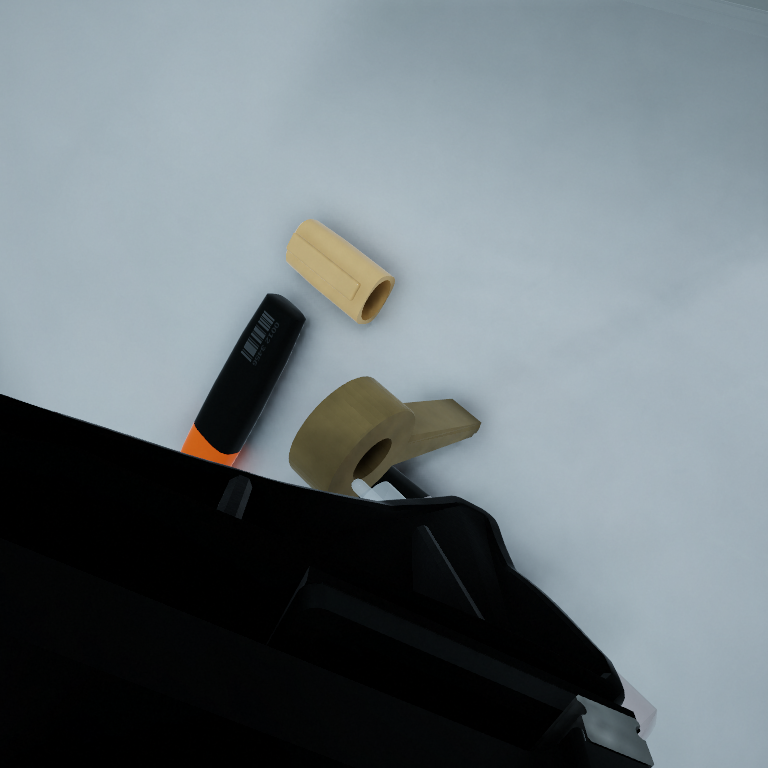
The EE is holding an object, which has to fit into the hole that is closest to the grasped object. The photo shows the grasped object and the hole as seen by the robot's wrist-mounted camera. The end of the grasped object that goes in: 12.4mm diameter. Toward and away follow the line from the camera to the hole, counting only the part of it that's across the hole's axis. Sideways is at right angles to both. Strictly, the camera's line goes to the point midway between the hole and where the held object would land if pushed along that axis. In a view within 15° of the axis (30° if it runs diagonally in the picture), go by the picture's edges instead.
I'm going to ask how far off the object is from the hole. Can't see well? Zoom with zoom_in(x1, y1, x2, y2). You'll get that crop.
zoom_in(280, 420, 410, 550)
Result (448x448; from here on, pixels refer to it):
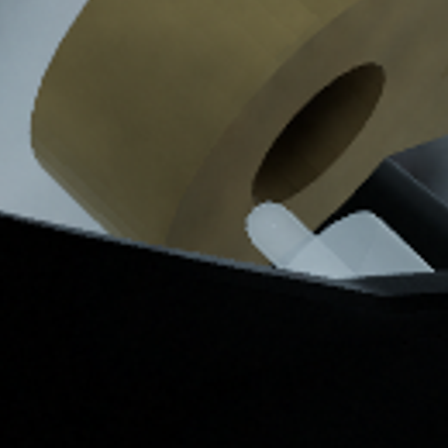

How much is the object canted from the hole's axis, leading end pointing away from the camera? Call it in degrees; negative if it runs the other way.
3.7

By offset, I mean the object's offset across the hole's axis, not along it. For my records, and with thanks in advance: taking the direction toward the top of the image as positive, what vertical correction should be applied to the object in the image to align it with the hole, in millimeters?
+7.9 mm

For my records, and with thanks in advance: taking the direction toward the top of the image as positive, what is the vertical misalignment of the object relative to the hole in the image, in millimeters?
-7.9 mm
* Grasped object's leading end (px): [254, 210]
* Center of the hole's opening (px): [319, 135]
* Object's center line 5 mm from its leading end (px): [296, 251]
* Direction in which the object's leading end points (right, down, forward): [-0.68, -0.58, 0.45]

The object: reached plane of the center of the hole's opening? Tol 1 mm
Yes
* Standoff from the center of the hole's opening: 0.4 mm
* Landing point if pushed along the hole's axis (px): [251, 207]
